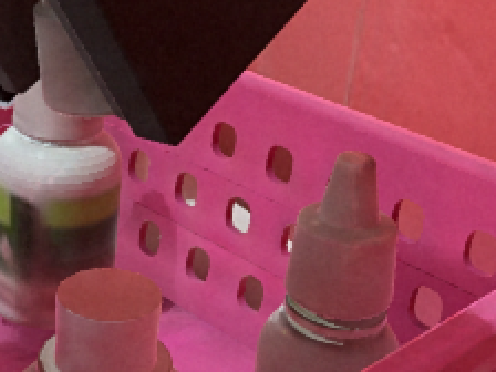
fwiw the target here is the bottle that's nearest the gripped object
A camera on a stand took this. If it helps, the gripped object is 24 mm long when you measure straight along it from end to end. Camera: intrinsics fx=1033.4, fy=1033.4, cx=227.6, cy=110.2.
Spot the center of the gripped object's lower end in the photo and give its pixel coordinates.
(121, 86)
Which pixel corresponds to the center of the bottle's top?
(109, 293)
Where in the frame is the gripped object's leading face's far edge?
(122, 60)
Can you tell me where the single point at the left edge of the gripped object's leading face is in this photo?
(44, 100)
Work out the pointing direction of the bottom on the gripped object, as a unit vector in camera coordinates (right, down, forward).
[0.16, 0.91, 0.39]
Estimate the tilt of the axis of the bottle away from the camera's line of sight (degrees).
60 degrees
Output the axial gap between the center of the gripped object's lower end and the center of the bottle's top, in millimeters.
29.7 mm
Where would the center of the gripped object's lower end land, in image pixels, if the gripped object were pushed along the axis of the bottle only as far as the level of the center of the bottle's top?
(108, 291)
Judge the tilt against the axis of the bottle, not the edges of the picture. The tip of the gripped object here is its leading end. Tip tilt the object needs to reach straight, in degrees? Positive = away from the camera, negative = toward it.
-3°
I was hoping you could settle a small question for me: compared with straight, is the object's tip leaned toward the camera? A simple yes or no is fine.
No
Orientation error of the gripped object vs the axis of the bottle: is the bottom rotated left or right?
Right
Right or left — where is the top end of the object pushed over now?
It is pushed over to the left.
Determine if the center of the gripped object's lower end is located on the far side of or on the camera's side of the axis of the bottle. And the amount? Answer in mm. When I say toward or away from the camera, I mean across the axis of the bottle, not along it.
Far side, 0.3 mm
